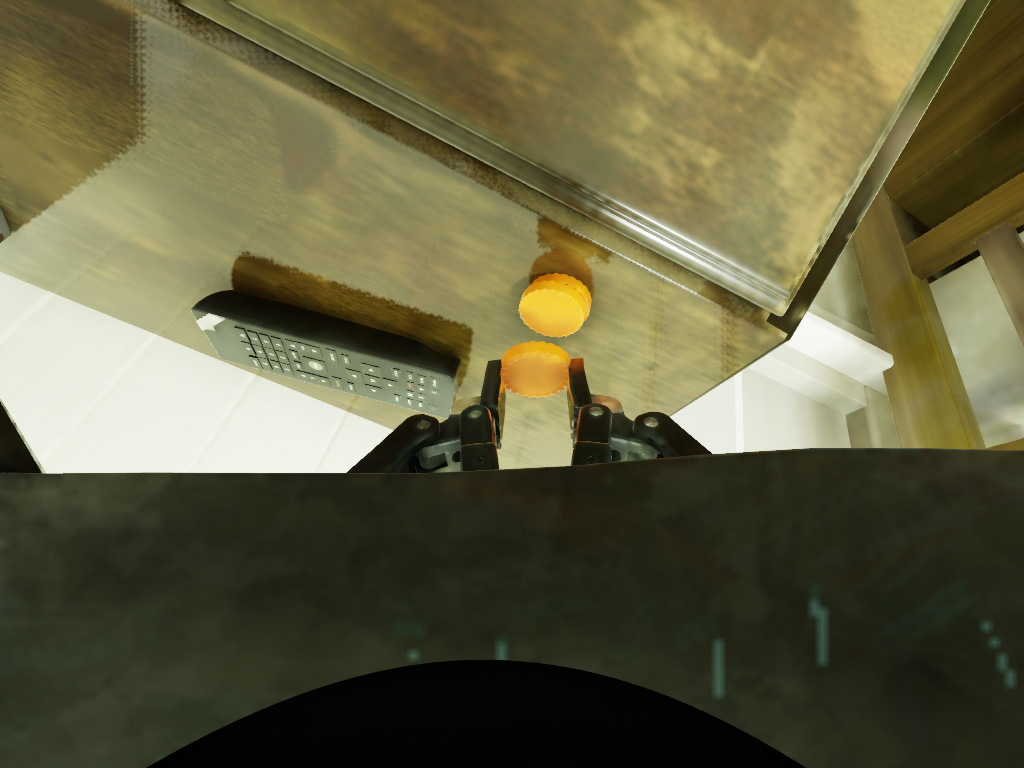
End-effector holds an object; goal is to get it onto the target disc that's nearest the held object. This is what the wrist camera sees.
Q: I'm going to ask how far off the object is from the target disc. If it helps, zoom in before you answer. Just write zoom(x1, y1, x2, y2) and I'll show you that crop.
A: zoom(460, 280, 620, 440)
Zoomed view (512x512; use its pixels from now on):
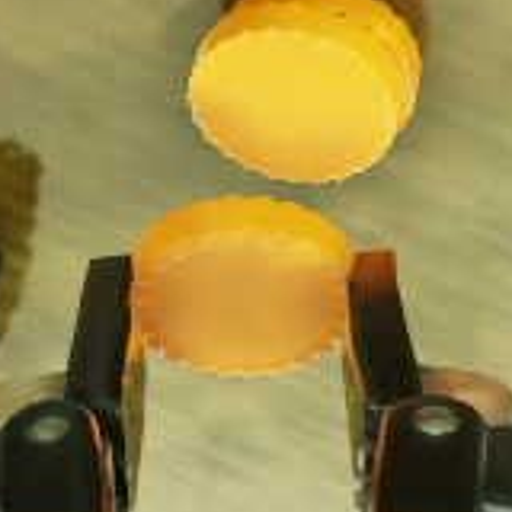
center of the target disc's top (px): (290, 112)
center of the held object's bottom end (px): (242, 271)
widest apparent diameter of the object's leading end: 228 px
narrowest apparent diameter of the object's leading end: 147 px
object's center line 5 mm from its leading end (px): (242, 299)
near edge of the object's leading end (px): (262, 194)
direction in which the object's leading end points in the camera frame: [0.03, -0.79, 0.61]
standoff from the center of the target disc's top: 30.6 mm
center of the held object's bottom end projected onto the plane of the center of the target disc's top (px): (286, 115)
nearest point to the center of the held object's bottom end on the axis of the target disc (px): (247, 268)
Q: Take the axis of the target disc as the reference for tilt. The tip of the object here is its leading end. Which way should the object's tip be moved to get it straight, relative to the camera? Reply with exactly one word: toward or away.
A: toward
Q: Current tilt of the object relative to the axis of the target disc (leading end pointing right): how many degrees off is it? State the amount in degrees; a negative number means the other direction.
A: -12
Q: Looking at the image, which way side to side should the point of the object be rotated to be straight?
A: Right
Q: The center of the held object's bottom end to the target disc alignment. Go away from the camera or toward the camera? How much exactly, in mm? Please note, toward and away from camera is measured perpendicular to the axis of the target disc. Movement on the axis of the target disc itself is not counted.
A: 1.0 mm toward
